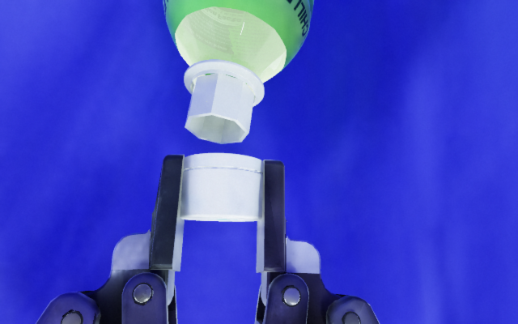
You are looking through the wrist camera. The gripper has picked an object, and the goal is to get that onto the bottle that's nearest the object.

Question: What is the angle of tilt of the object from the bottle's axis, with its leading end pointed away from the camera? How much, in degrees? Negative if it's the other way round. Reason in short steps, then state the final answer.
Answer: If it were straight, the object would be seen about 69° from end-on
It's seen about 78° from end-on
Its tail end leans 78 - 69 = 9° away from the camera, so its leading end points towards the camera
Answer: -9
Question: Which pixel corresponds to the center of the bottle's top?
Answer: (216, 129)
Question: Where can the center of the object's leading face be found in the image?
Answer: (224, 162)
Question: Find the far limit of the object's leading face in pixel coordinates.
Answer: (221, 169)
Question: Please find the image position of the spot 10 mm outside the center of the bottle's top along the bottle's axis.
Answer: (212, 153)
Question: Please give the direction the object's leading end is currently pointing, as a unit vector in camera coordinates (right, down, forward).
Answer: [0.02, -0.98, 0.22]
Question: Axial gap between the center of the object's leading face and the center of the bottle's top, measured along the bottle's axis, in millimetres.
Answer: 12.6 mm
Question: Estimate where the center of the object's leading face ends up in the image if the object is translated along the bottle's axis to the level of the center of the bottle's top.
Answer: (229, 131)
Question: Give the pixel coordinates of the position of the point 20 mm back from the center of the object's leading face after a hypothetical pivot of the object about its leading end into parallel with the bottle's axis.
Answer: (215, 215)
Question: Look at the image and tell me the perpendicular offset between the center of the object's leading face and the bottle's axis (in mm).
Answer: 4.7 mm
